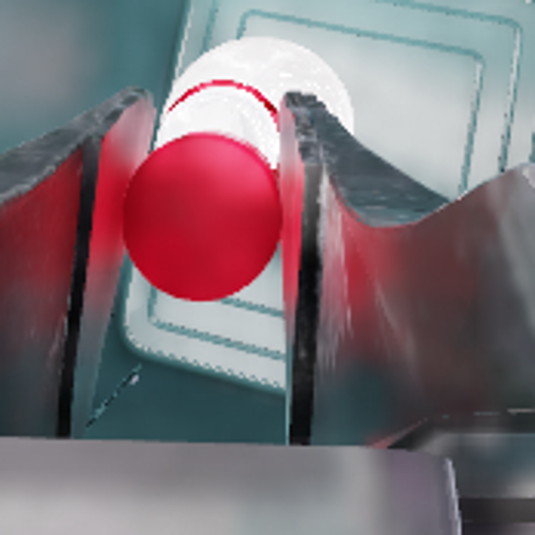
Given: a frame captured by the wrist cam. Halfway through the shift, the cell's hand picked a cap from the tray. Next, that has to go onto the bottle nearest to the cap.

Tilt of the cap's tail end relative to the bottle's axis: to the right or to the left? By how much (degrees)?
7° right

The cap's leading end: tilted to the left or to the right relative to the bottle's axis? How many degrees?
7° left

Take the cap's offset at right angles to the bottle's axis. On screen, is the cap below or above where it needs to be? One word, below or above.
below
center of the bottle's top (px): (209, 150)
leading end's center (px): (208, 205)
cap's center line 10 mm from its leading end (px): (203, 213)
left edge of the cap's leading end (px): (132, 205)
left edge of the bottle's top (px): (154, 149)
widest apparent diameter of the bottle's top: 116 px
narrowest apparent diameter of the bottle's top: 110 px

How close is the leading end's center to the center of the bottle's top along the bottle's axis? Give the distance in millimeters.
Can't tell exactly when looking along the axis: probably 0 to 12 mm. A side view would help.
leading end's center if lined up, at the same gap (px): (205, 152)
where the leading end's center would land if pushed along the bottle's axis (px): (212, 202)
